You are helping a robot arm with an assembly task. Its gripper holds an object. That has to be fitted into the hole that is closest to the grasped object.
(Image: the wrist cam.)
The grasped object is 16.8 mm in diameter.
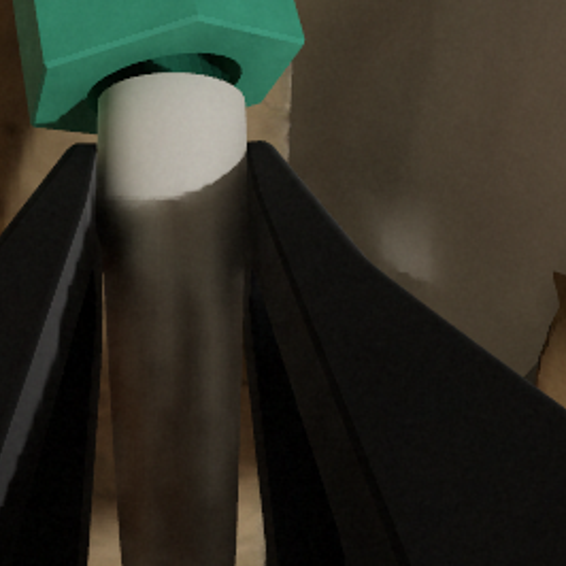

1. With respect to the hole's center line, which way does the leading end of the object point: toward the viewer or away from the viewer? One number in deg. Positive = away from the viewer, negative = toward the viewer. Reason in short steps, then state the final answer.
If it were straight, the object would be seen about 70° from end-on
It's seen about 66° from end-on
Its back end leans 70 - 66 = 4° toward the viewer, so its leading end points away from the viewer
=> 4
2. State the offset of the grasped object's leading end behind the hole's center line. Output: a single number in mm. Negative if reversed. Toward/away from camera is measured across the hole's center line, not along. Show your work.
Leading end at [171, 105], hole at [164, 87]
Gap along the axis ≈ 3.1 mm
Pushed straight in, it lands at [166, 80]
Its miss has a component of 7.0 px toward the viewer
Scale that way ≈ 3.16 px/mm
Offset = 7.0 / 3.16 = 2.2 mm
=> -2.2
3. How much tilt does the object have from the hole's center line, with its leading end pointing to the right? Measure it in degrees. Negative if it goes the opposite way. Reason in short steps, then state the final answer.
Leading end at [171, 105]
30 mm back along its center line: [175, 365]
If it were straight, that would be at [228, 362]
The difference has a component of 52.0 px to the left
At about 9.57 px/mm, that's 52.0 / 9.57 = 5.4 mm
Its back end leans asin(5.4 / 30) = 10° that way, so its leading end points to the right
=> 10
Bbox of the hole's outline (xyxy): [86, 53, 241, 118]
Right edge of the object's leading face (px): [245, 101]
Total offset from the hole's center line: 2.2 mm
